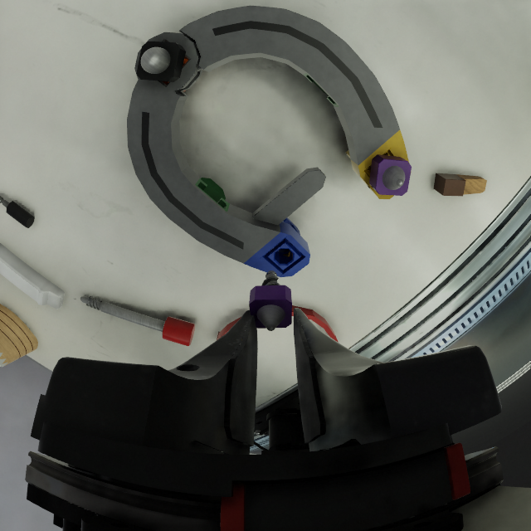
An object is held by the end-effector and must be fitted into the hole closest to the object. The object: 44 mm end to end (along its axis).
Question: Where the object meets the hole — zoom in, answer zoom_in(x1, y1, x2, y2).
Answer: zoom_in(210, 220, 310, 320)
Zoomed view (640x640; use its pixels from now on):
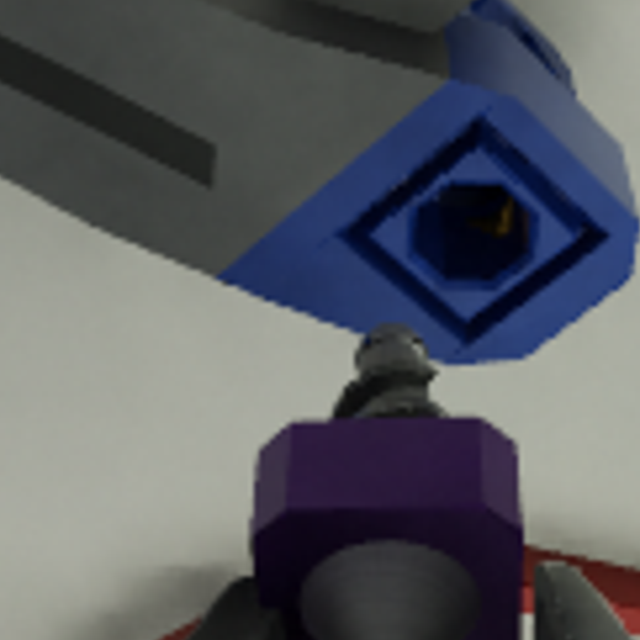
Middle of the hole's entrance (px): [472, 236]
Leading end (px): [392, 342]
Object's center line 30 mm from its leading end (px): [390, 568]
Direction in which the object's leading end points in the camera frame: [0.02, -0.59, 0.81]
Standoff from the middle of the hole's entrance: 18.2 mm
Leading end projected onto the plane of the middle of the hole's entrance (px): [389, 236]
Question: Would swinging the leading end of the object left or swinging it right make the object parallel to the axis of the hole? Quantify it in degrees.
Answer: Left, 1°
